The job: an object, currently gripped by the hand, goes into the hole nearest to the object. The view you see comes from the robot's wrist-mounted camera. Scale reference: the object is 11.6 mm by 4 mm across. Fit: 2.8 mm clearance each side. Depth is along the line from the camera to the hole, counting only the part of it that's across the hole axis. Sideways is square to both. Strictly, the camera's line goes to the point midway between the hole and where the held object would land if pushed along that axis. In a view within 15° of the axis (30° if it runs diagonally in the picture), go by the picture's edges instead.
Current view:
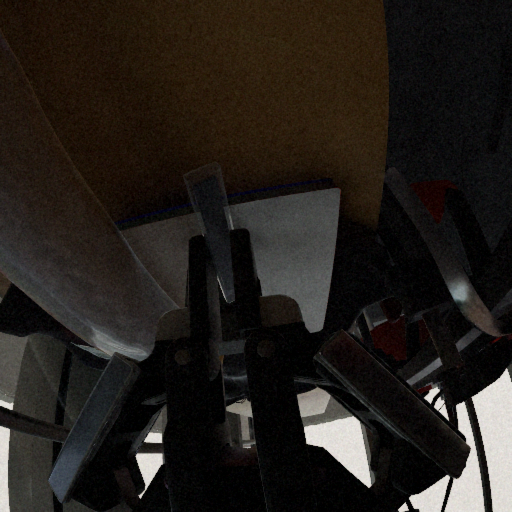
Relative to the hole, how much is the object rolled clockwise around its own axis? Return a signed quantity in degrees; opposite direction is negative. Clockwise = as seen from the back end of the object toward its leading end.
-27
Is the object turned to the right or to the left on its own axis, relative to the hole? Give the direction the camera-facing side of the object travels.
Right
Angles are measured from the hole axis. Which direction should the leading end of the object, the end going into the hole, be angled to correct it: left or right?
right
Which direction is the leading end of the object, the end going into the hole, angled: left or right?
left
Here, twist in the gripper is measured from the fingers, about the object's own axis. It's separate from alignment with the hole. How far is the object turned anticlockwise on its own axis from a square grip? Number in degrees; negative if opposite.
26
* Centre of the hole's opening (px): (227,304)
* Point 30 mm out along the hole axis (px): (208,269)
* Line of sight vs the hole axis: 33 degrees
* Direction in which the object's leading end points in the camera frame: [0.10, 0.67, 0.74]
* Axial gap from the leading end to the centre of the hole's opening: 6.3 mm
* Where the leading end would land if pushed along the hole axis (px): (239,302)
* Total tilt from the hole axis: 5 degrees
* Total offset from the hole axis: 6.5 mm
